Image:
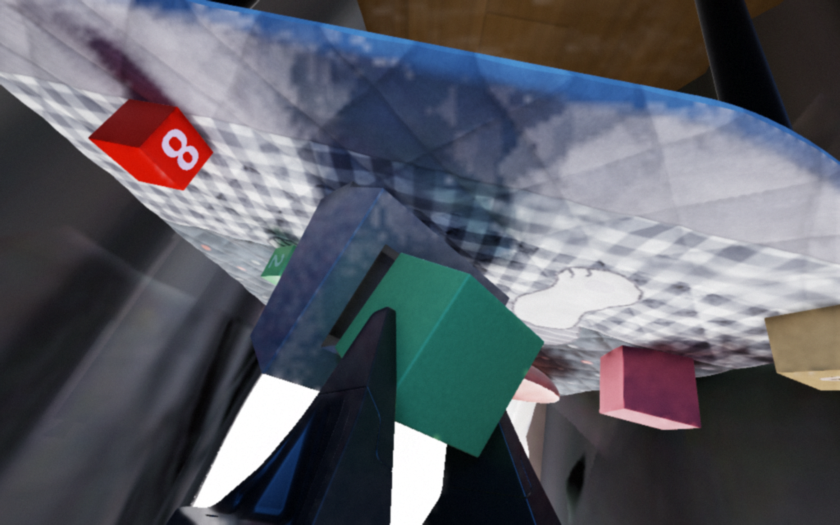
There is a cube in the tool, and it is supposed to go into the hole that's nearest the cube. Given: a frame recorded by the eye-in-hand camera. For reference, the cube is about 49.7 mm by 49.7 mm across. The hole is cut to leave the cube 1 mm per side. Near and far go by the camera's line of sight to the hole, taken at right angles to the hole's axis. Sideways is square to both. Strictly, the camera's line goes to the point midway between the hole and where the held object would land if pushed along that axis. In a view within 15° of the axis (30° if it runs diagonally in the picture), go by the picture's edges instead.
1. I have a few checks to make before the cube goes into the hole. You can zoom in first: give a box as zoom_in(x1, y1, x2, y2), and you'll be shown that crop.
zoom_in(220, 150, 530, 460)
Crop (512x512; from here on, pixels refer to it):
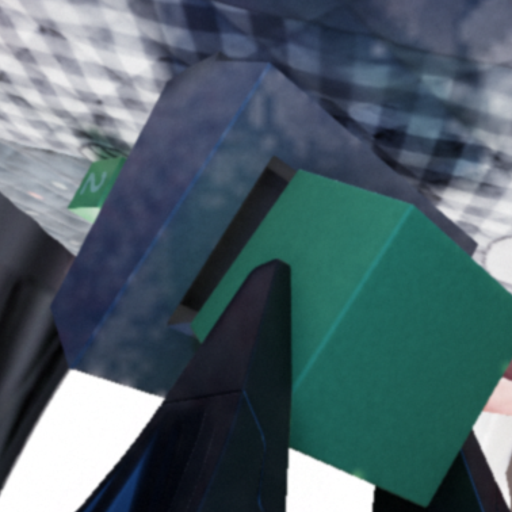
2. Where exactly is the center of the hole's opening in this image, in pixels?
(290, 277)
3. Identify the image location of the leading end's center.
(309, 288)
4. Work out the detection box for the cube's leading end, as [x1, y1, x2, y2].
[187, 167, 408, 395]
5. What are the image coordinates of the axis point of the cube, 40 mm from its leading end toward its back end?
(392, 347)
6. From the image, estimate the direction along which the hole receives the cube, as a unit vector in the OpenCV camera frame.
[-0.55, -0.20, 0.81]
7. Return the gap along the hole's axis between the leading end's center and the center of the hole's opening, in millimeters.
4.4 mm
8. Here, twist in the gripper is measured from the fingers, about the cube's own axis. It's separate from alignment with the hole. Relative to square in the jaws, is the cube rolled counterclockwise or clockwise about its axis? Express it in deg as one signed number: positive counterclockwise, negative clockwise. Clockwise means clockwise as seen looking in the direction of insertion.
-5
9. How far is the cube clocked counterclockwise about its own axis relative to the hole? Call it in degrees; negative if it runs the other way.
-3
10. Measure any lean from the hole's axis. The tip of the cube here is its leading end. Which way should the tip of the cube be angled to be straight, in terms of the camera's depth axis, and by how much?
Toward the camera, 5°
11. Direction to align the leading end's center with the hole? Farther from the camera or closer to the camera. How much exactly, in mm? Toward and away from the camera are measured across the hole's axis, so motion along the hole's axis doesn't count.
Closer, 4.6 mm
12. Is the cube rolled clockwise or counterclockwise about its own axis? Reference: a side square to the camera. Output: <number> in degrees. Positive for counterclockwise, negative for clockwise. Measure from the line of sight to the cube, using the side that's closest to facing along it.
2
